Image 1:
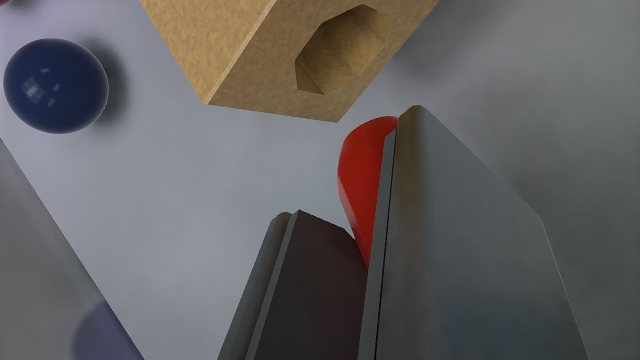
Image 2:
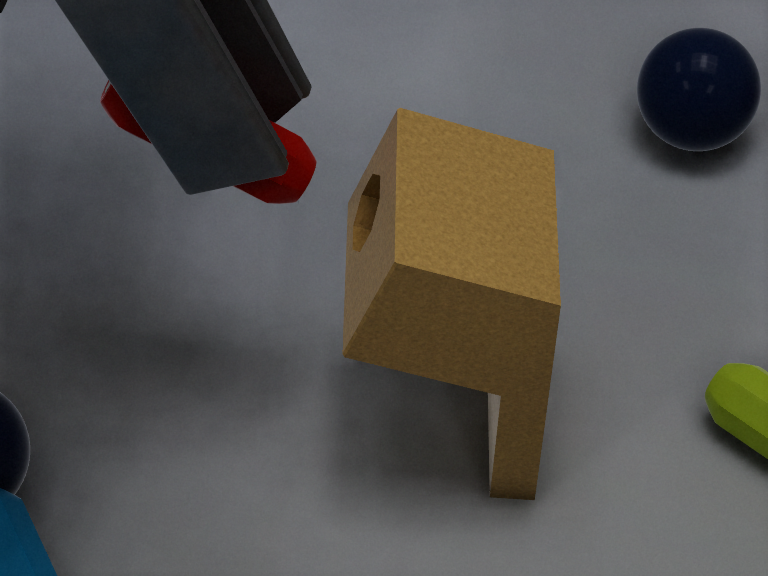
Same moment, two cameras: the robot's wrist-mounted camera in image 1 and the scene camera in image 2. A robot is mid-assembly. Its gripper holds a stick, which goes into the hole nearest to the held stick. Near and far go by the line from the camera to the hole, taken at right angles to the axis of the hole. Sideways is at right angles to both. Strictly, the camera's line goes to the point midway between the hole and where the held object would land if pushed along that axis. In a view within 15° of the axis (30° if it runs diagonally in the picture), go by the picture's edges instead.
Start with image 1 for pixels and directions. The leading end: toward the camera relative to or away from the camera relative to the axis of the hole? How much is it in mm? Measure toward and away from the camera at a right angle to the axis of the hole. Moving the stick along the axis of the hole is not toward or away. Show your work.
Image 1: leading end at [373, 135], hole at [342, 52]
Image 2: leading end at [305, 181], hole at [366, 212]
Let g be the gap along the axis, d the offset away from image 1's camera, and s the offset to the right in image 1
s ≈ -4.7 mm
In image 1 it looks 13.6 mm out along the axis: 0.83 g + 0.56 d + 0.02 s = 13.6
In image 2 it looks 15.4 mm out along the axis: 0.97 g + 0.22 d - 0.09 s = 15.4
Solving: g = 14.9 mm, d = 2.4 mm
Answer: 2.4 mm away

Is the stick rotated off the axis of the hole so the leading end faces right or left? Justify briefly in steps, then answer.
Leading end at [373, 135]
10 mm back along its center line: [396, 186]
If it were straight, that would be at [408, 181]
The difference has a component of 13.0 px left
At about 6.39 px/mm, that's 13.0 / 6.39 = 2.0 mm
Its rear end leans asin(2.0 / 10) = 12° that way, so its leading end points right
Answer: Right

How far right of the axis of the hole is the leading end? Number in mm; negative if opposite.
-4.7
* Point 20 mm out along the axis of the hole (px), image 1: [410, 135]
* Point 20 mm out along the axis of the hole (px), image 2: [284, 190]
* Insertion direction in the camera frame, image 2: [0.94, 0.24, 0.25]
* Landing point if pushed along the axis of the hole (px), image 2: [365, 197]
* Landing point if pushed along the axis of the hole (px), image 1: [326, 76]

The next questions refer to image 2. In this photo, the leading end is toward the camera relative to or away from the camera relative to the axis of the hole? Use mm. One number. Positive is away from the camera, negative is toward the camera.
+4.0

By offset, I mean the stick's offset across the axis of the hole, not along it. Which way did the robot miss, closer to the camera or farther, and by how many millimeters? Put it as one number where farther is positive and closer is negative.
+4.0 mm
